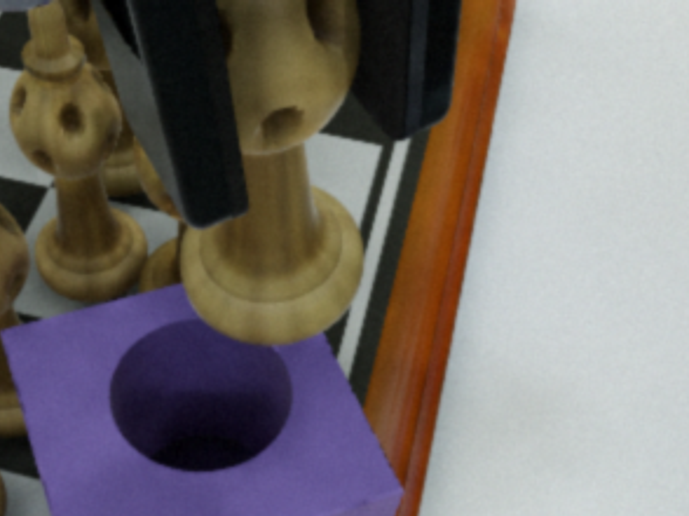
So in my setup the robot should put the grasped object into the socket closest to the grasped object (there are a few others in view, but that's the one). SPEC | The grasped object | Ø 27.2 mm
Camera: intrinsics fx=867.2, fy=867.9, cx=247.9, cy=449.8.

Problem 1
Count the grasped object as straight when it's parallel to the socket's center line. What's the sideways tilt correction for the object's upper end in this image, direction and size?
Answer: Right, 5°

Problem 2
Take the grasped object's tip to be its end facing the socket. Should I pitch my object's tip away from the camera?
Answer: No.

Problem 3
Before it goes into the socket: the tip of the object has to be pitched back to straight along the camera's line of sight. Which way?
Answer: Toward the lens

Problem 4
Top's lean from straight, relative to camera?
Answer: 7° toward the camera.

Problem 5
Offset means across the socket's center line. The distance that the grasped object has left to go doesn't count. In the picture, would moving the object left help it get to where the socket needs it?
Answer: Yes

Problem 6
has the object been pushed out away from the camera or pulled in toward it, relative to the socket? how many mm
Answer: pushed out away from the camera, 9 mm

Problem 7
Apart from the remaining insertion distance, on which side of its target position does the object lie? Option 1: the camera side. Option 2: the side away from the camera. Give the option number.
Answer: 2
